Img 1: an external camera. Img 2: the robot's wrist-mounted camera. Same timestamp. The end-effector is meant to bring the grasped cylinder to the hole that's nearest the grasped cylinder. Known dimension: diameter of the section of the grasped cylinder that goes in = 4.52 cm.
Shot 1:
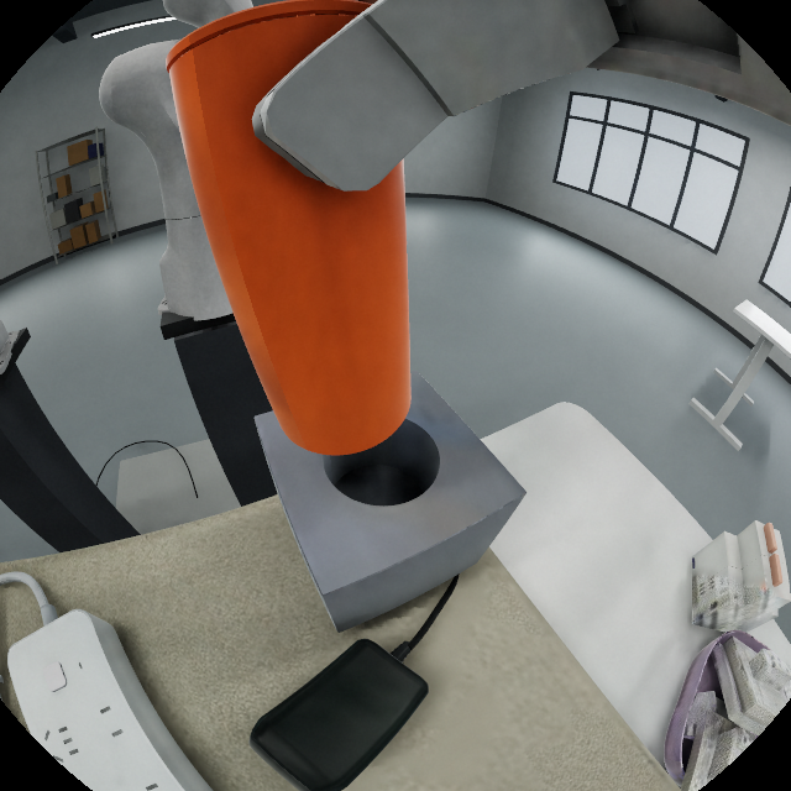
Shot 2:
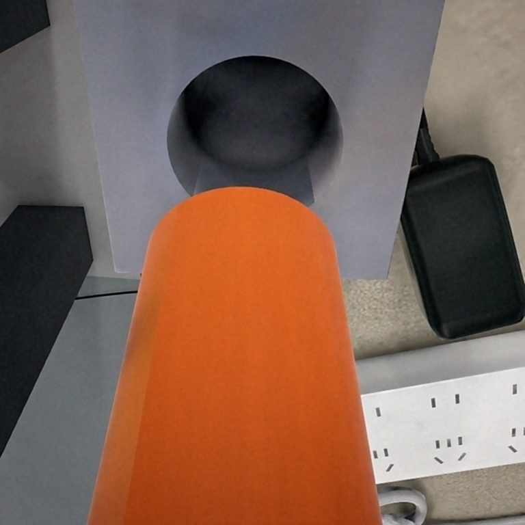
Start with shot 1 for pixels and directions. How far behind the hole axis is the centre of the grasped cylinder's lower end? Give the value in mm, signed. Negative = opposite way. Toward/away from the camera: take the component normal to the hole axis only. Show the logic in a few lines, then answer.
Shot 1: leading end at (343, 400), hole at (381, 455)
Shot 2: leading end at (242, 262), hole at (255, 147)
Let g be the gap along the axis, d the offset away from shot 1's camera, and s the offset to the right in shot 1
s ≈ -15.0 mm
In shot 1 it looks 17.0 mm out along the axis: 0.62 g + 0.78 d + 0.07 s = 17.0
In shot 2 it looks -2.7 mm across the axis (right is positive): -0.89 d + 0.46 s = -2.7
Solving: g = 35.0 mm, d = -4.7 mm
Answer: -4.7
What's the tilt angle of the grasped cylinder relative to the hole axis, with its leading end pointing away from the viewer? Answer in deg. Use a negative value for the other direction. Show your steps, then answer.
If it were straight, the grasped cylinder would be seen about 48° from end-on
It's seen about 44° from end-on
Its tail end leans 48 - 44 = 4° toward the viewer, so its leading end points away from the viewer
Answer: 4
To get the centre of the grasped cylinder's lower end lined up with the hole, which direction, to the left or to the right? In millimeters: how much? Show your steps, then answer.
Leading end at (343, 400), hole at (381, 455)
Gap along the axis ≈ 34.8 mm
Pushed straight in, it lands at (344, 463)
Its miss has a component of 36.5 px to the left
Scale that way ≈ 2.43 px/mm
Offset = 36.5 / 2.43 = 15.0 mm
Answer: Right, 15.0 mm
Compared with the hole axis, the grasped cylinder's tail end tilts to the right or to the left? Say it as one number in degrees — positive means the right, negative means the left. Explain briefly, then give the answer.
Leading end at (343, 400)
50 mm back along its center line: (314, 260)
If it were straight, that would be at (344, 253)
The difference has a component of 27.7 px to the left
At about 3.98 px/mm, that's 27.7 / 3.98 = 7.0 mm
Its tail end leans asin(7.0 / 50) = 8° that way, so its leading end points to the right
Answer: -8
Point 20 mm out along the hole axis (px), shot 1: (384, 422)
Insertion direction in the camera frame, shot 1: [-0.09, 0.75, 0.66]
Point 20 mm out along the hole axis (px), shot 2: (254, 177)
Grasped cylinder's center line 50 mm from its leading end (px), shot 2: (237, 460)
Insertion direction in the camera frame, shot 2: [-0.01, -0.56, 0.83]
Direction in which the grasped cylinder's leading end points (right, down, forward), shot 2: [-0.01, -0.69, 0.73]
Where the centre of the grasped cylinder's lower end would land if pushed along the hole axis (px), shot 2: (245, 196)
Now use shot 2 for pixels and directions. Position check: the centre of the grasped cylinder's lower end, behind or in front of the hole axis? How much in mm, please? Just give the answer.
Behind, 15.6 mm
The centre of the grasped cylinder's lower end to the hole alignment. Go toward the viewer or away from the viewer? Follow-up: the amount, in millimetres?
Toward, 15.6 mm
